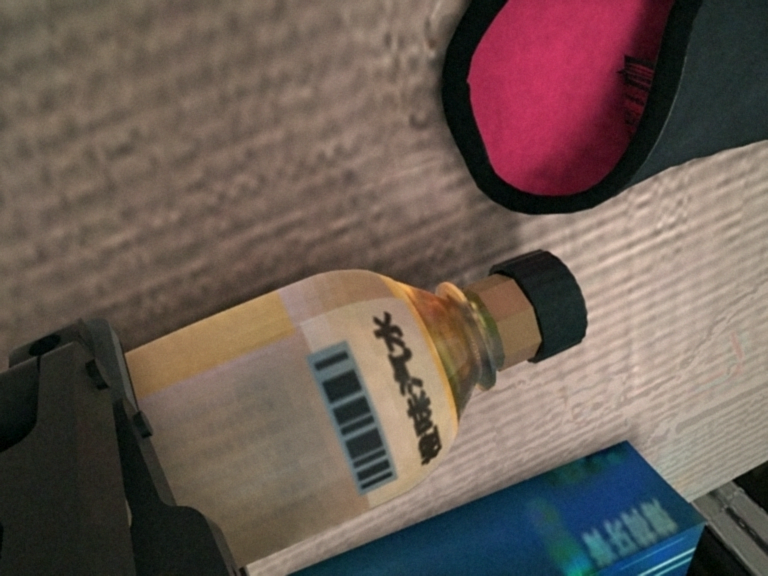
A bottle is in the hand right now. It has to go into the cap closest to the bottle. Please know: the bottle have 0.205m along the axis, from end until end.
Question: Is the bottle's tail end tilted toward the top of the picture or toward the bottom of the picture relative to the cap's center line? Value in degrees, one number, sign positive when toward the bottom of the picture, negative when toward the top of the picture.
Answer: 1.1

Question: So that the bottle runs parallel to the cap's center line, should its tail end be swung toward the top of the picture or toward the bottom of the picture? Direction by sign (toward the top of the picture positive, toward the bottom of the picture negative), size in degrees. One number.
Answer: 1.1

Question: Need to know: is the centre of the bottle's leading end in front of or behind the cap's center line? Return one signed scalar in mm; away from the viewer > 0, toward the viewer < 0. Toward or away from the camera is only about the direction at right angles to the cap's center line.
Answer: -2.4

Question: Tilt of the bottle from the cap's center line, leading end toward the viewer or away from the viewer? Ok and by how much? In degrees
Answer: away, 1.1°
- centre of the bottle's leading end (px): (514, 314)
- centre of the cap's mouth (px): (514, 313)
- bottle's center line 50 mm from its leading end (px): (357, 381)
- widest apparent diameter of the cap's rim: 94 px
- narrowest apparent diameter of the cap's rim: 35 px
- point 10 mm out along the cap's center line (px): (484, 325)
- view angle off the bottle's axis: 66.9°

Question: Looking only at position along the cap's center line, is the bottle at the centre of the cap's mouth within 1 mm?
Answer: yes
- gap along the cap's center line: 0.8 mm
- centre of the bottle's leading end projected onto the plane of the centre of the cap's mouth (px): (517, 313)
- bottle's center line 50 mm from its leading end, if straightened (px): (355, 378)
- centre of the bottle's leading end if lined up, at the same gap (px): (511, 314)
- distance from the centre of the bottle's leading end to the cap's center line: 2.4 mm
